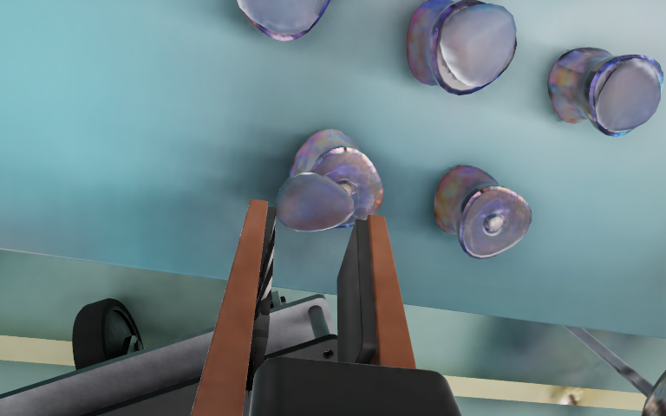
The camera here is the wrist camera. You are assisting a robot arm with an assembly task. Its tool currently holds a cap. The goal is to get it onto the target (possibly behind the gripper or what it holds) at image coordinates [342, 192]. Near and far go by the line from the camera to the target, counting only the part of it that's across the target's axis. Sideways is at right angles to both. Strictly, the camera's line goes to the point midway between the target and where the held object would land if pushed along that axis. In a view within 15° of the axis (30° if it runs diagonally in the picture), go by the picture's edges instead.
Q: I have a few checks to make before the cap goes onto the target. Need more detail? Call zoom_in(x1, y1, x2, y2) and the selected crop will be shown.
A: zoom_in(170, 40, 440, 310)
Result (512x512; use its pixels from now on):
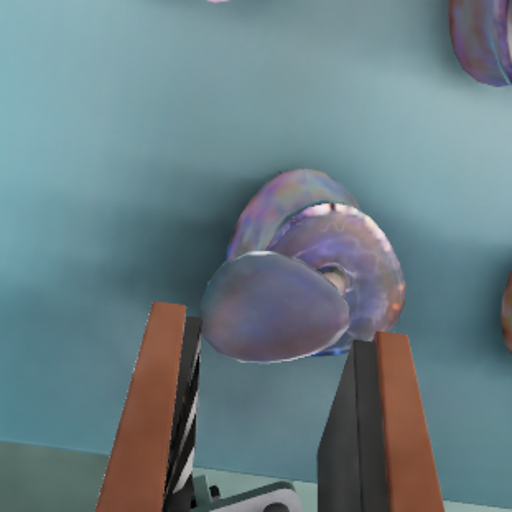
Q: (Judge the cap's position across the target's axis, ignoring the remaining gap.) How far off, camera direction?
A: 4 mm too close to the camera.
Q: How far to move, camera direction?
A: 4 mm away from the camera.
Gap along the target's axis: 6 mm
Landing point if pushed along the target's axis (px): [264, 292]
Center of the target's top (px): [328, 288]
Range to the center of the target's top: 13.8 cm
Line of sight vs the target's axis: 24 degrees
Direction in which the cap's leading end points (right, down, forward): [-0.01, -0.70, 0.71]
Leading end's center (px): [271, 308]
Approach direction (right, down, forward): [-0.20, -0.37, 0.91]
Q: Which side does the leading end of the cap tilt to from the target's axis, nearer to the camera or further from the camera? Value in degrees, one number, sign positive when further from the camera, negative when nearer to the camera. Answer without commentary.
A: -16
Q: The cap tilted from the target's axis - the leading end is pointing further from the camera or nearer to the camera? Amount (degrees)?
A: 16 degrees nearer
